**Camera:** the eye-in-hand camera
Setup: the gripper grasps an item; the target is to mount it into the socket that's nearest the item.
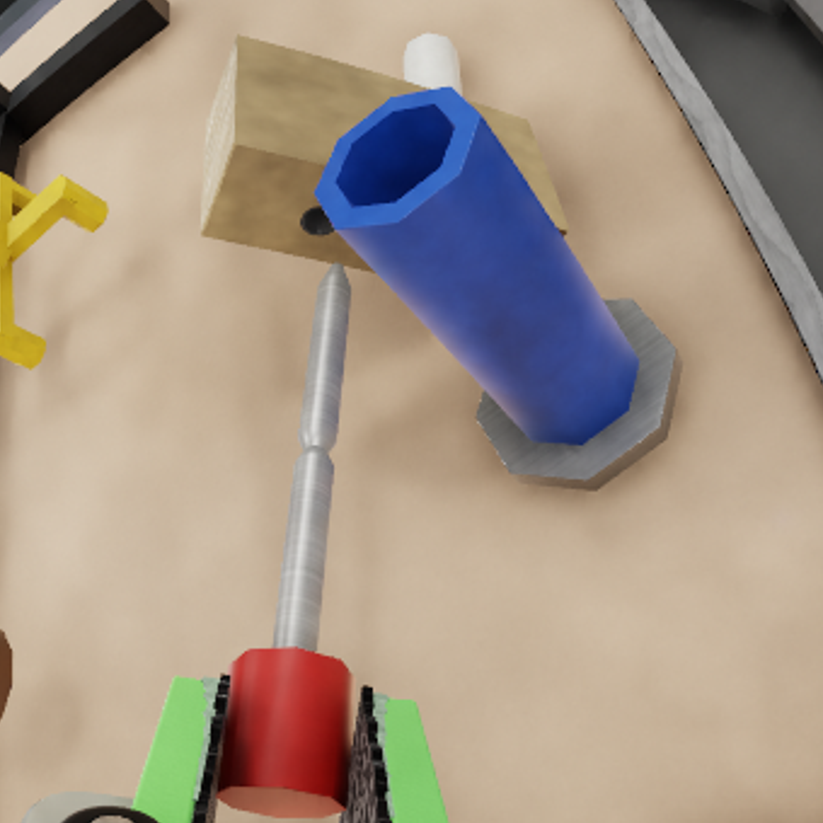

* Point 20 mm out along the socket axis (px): [326, 283]
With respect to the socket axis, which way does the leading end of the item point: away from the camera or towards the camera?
Away
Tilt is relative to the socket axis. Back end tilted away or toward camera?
toward
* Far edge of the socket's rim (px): [321, 233]
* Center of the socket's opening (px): [320, 221]
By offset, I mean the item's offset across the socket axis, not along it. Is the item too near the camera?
Yes
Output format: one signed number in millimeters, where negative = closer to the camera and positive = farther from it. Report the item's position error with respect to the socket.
-2.2
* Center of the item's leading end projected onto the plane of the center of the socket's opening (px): [331, 212]
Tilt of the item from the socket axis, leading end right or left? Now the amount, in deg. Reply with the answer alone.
8.7 deg right
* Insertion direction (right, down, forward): [-0.10, -0.81, 0.58]
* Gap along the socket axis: 17.6 mm
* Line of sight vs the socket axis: 41.3 deg
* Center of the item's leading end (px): [337, 267]
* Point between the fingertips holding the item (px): [286, 758]
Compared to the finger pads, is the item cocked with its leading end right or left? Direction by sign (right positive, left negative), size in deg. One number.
-0.2
